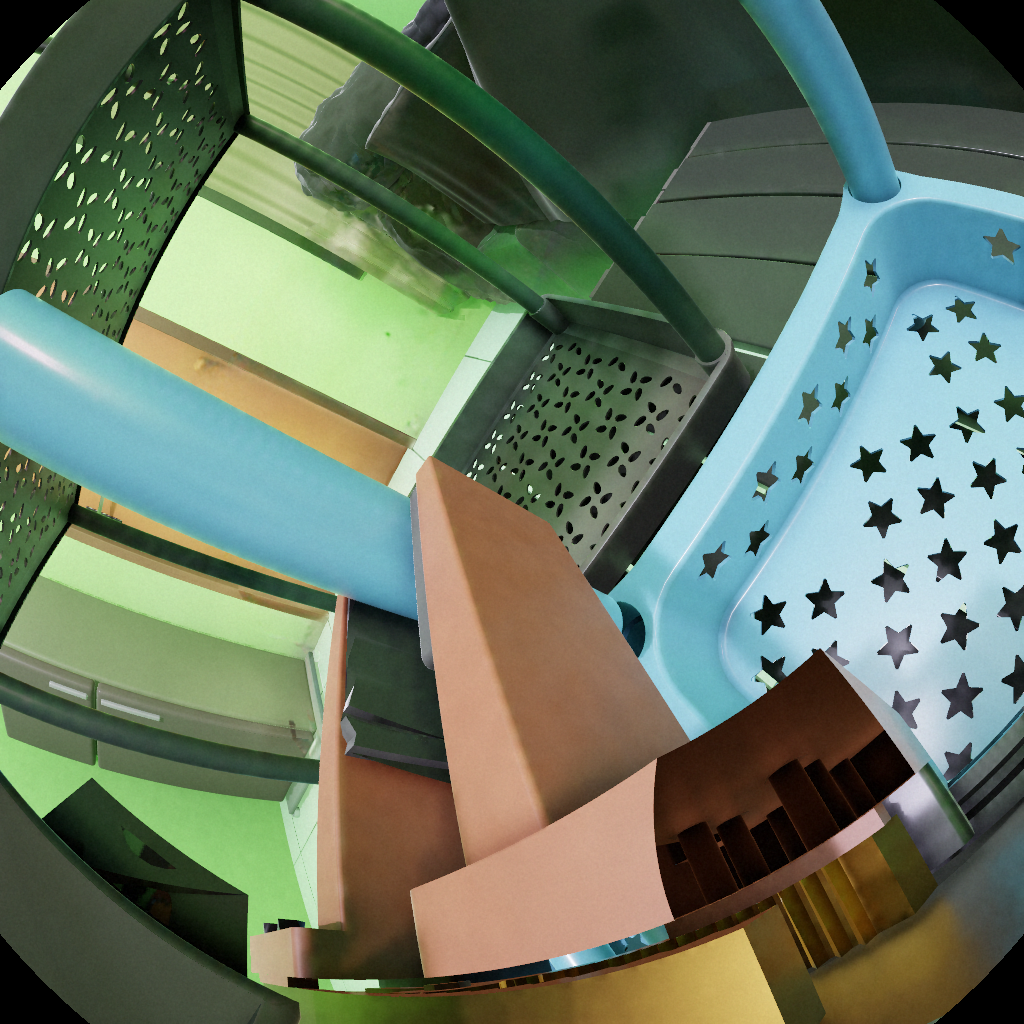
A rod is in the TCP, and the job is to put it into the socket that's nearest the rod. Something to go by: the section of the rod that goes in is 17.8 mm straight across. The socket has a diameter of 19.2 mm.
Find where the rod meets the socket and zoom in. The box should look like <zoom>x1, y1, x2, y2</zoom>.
<zoom>320, 350, 790, 820</zoom>
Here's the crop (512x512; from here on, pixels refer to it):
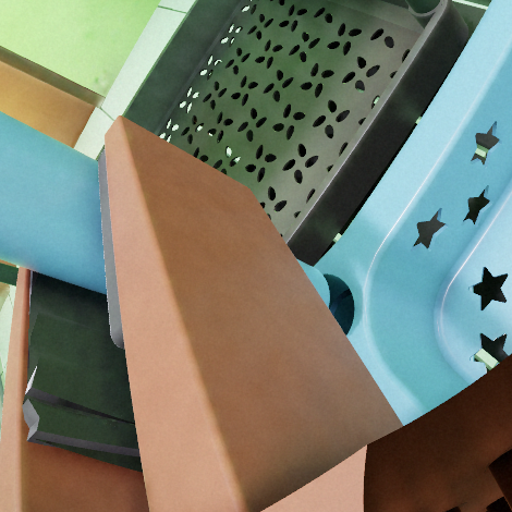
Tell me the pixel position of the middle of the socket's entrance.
(319, 312)
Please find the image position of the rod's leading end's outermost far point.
(272, 298)
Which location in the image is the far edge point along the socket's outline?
(289, 305)
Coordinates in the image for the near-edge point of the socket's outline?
(352, 320)
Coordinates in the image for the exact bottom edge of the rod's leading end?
(287, 344)
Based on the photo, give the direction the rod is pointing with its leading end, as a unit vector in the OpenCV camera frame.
[0.75, 0.39, 0.54]
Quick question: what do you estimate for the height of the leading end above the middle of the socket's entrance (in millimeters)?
14.1
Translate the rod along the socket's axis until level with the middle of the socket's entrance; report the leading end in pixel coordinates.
(335, 313)
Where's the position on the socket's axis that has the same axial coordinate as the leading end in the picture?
(283, 304)
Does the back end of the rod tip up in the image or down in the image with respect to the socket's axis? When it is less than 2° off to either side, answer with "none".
Up
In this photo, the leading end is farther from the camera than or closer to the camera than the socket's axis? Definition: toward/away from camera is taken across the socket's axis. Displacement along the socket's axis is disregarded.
Closer
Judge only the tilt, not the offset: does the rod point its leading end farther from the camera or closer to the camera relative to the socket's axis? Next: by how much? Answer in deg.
3° closer
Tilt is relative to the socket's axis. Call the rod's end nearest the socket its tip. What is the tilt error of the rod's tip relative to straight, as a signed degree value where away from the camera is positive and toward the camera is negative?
-3°
